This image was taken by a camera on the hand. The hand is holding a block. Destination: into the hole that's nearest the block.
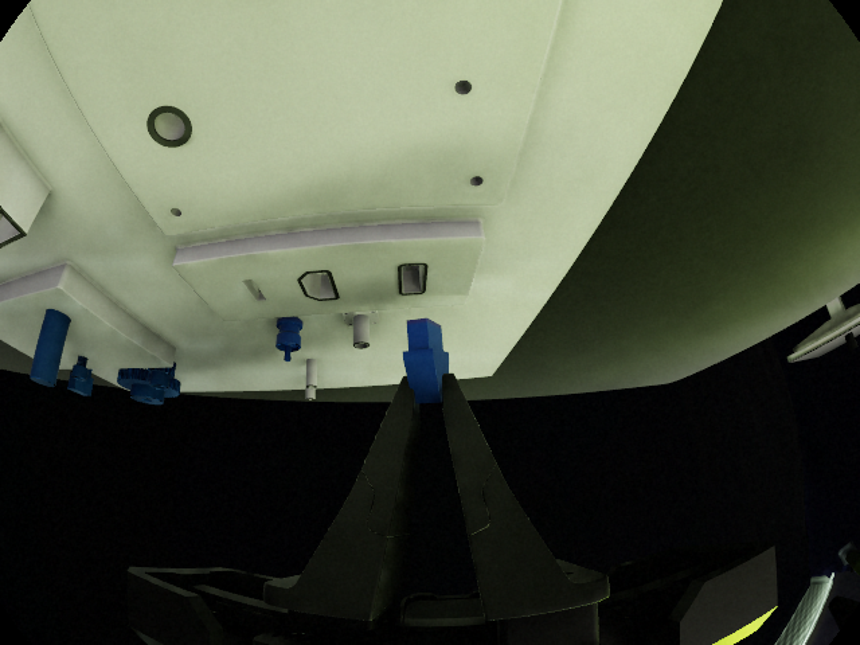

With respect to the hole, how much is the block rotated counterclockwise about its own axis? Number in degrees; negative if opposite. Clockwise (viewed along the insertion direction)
21
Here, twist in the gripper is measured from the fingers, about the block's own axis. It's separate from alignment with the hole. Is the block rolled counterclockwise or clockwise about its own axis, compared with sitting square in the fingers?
Counterclockwise
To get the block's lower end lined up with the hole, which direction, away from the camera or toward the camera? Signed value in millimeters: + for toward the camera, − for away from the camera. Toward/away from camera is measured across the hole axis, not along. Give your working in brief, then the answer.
Leading end at (424, 323), hole at (412, 280)
Gap along the axis ≈ 24.2 mm
Pushed straight in, it lands at (418, 262)
Its miss has a component of 17.5 px toward the camera
Scale that way ≈ 1.45 px/mm
Offset = 17.5 / 1.45 = 12.1 mm
Answer: -12.1
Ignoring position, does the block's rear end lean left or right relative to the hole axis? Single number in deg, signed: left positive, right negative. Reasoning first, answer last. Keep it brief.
Leading end at (424, 323)
20 mm back along its center line: (429, 384)
If it were straight, that would be at (431, 382)
The difference has a component of 1.4 px left
At about 3.18 px/mm, that's 1.4 / 3.18 = 0.4 mm
Its rear end leans asin(0.4 / 20) = 1° that way, so its leading end points right
Answer: 1
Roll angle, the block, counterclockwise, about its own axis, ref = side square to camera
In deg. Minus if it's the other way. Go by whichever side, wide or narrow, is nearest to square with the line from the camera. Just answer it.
16
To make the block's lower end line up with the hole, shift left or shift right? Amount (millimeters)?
2.9 mm left
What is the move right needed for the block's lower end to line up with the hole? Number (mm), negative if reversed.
-2.9
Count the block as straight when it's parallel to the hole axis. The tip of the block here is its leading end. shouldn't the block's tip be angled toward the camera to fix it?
no
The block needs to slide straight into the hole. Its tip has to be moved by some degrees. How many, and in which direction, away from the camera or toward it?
15 degrees, away from the camera.
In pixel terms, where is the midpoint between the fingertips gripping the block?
(432, 377)
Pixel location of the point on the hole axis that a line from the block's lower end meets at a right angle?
(417, 337)
